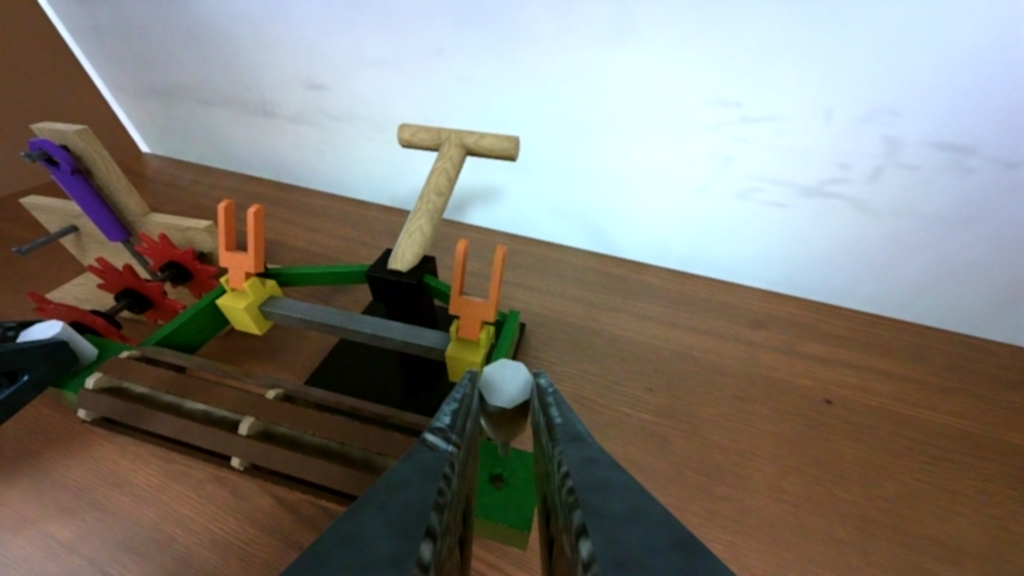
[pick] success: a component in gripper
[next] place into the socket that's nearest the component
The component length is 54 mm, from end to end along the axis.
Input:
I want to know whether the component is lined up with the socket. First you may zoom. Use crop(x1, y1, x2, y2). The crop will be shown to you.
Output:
crop(430, 400, 550, 520)
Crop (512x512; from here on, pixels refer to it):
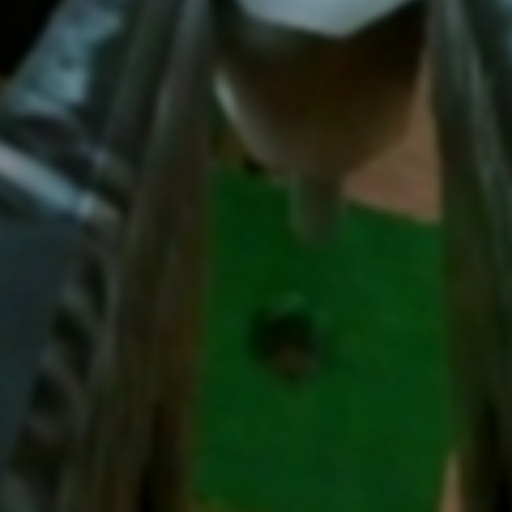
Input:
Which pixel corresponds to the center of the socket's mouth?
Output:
(291, 341)
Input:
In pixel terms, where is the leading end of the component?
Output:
(317, 238)
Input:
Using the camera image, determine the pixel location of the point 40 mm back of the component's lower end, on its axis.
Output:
(321, 27)
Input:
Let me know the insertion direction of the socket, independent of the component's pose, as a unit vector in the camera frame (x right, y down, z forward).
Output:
[-0.03, 0.75, 0.66]
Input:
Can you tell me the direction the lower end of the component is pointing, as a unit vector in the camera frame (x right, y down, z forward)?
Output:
[-0.02, 0.71, 0.70]
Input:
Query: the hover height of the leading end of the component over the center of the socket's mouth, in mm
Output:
13.2 mm
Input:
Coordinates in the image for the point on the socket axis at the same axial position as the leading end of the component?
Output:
(291, 283)
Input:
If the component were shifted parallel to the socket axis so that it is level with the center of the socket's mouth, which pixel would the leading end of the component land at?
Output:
(315, 297)
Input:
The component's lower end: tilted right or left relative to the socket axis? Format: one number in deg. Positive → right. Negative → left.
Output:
0
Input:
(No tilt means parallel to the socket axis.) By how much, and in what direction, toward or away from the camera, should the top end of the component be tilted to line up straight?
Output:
3° away from the camera
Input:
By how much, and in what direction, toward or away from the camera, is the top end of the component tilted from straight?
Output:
3° toward the camera
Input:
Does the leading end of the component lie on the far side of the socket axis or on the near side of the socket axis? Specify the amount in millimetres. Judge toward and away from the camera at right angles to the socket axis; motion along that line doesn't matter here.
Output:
Far side, 3.8 mm
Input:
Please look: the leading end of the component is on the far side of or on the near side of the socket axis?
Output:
Far side
